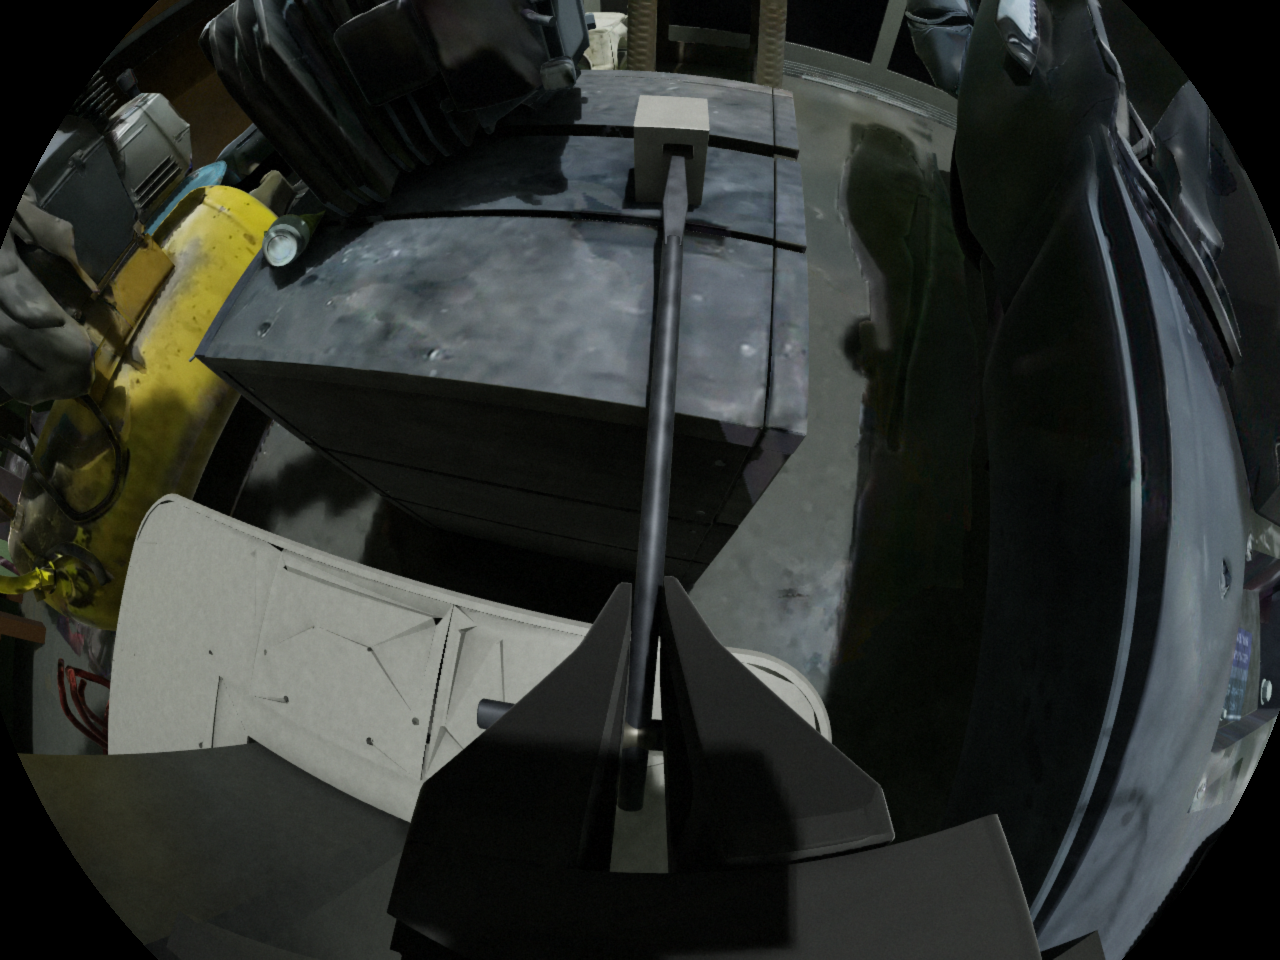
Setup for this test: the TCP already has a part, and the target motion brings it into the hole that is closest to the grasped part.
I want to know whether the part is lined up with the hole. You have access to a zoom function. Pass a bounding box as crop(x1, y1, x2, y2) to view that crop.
crop(630, 130, 730, 230)
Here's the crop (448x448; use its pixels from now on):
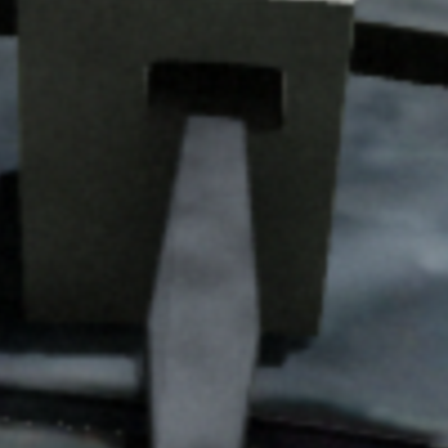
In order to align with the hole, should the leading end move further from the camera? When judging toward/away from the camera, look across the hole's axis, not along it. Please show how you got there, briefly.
Leading end at [214, 119], hole at [214, 96]
Gap along the axis ≈ 0.5 mm
Pushed straight in, it lands at [215, 116]
Its miss has a component of 20.0 px further from the camera
Scale that way ≈ 9.24 px/mm
Offset = 20.0 / 9.24 = 2.2 mm
Final answer: no
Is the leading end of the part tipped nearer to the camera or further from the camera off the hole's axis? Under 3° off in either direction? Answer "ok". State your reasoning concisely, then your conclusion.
If it were straight, the part would be seen about 30° from end-on
It's seen about 37° from end-on
Its back end leans 37 - 30 = 7° further from the camera, so its leading end points nearer to the camera
Final answer: nearer
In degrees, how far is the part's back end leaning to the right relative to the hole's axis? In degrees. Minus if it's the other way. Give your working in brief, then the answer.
Leading end at [214, 119]
30 mm back along its center line: [202, 337]
If it were straight, that would be at [206, 303]
The difference has a component of 2.4 px to the left
At about 12.87 px/mm, that's 2.4 / 12.87 = 0.2 mm
Its back end leans asin(0.2 / 30) = 0° that way
Final answer: 0
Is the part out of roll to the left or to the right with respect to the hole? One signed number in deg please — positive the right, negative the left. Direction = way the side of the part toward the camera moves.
1
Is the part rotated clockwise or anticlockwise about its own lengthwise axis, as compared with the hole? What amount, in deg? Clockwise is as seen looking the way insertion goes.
1° clockwise
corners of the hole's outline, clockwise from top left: [144, 58], [288, 67], [282, 134], [143, 125]
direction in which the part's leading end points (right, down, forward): [0.08, -0.97, 0.23]
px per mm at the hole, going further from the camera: 9.3
